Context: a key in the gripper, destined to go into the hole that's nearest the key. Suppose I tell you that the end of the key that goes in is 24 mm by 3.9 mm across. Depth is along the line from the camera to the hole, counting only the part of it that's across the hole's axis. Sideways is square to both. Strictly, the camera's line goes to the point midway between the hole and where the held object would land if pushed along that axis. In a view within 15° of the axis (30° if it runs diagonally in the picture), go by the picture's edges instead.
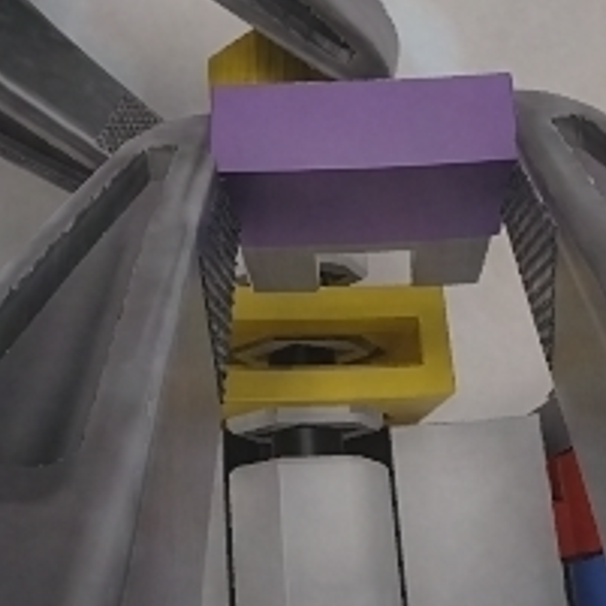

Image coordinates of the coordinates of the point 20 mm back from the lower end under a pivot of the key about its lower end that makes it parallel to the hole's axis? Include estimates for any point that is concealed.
(406, 218)
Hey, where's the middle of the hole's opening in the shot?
(320, 344)
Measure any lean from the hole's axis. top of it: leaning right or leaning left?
left
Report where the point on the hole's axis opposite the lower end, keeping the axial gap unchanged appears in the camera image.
(343, 308)
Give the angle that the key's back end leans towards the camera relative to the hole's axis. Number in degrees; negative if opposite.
7
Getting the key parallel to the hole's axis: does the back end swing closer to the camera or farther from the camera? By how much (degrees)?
7 degrees farther
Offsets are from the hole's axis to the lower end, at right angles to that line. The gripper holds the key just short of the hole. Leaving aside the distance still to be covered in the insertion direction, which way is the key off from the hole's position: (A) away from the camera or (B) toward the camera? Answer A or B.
A
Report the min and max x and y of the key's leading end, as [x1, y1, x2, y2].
[261, 265, 469, 296]
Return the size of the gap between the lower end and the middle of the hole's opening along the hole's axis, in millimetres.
15.7
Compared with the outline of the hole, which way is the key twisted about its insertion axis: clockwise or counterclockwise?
It's twisted clockwise.
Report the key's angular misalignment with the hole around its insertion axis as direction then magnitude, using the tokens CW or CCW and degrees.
CW 2
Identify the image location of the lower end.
(365, 282)
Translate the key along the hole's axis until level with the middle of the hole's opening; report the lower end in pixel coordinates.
(340, 321)
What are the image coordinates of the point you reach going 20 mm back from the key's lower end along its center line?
(364, 221)
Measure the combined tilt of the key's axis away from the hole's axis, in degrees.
11
